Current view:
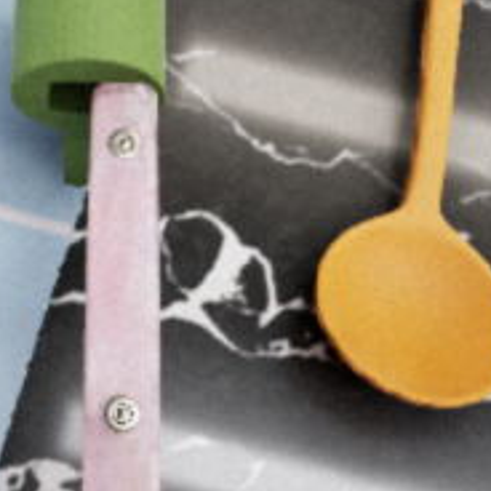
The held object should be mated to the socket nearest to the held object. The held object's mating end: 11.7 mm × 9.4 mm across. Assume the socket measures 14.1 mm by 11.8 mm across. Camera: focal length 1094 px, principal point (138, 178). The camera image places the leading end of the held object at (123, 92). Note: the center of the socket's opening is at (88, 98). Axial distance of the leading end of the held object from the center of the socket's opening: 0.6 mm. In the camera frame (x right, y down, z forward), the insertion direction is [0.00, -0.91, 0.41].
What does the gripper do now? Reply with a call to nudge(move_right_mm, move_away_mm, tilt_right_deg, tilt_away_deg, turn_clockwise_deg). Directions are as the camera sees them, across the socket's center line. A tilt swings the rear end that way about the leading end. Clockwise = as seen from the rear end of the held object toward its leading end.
nudge(-6.4, 3.6, 0, 0, 3)

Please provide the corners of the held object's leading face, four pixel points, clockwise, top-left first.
(94, 79), (155, 80), (152, 104), (93, 102)

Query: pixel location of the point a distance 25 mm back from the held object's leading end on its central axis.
(123, 223)

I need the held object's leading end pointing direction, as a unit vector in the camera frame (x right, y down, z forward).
[0.00, -0.91, 0.41]

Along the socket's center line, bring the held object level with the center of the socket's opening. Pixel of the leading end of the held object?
(123, 88)
